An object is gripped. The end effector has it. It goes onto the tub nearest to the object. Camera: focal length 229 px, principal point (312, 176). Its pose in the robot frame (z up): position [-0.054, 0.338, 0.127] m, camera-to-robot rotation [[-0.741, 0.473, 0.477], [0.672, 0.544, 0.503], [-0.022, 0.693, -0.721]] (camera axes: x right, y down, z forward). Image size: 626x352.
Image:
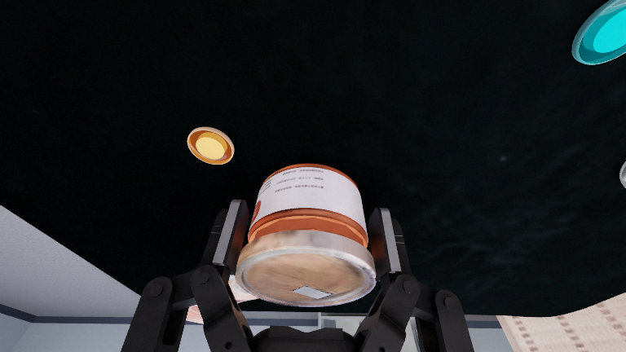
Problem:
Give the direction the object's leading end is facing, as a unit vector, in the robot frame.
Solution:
[0.00, 0.01, -1.00]
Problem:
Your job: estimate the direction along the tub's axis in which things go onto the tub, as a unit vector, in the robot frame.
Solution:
[0.00, 0.00, -1.00]
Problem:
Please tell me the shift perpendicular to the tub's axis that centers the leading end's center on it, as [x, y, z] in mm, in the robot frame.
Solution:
[2.7, 3.5, 0.0]
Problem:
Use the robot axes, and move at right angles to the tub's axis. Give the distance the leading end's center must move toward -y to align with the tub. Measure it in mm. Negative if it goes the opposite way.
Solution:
-3
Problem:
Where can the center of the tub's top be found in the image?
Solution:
(307, 260)
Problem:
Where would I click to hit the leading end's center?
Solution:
(306, 267)
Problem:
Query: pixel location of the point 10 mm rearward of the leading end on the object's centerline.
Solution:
(305, 283)
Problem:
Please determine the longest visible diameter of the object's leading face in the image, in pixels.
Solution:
135 px
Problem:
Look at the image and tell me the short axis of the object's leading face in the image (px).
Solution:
62 px
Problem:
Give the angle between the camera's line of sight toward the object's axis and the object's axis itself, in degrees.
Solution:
65 degrees
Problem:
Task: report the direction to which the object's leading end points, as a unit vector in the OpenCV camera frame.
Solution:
[0.02, -0.69, 0.73]
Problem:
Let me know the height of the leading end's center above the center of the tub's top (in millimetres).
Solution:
7 mm
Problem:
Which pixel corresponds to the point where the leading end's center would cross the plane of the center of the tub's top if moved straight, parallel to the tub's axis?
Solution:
(306, 257)
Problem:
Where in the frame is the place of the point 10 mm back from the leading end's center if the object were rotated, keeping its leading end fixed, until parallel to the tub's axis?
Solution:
(305, 283)
